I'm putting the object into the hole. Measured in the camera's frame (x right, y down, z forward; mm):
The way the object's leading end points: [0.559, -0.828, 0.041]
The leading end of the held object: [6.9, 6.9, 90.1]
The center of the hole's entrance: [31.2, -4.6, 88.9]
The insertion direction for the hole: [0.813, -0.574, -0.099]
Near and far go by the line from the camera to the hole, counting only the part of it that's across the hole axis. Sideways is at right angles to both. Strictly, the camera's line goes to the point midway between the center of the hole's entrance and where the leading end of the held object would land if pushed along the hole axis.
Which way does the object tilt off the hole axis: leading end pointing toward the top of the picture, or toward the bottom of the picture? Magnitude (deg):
22° up

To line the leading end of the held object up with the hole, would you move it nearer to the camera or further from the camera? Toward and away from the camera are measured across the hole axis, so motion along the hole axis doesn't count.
further

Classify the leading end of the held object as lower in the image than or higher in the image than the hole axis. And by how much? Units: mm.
4.4 mm higher

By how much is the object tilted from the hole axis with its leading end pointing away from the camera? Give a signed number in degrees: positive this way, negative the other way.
5
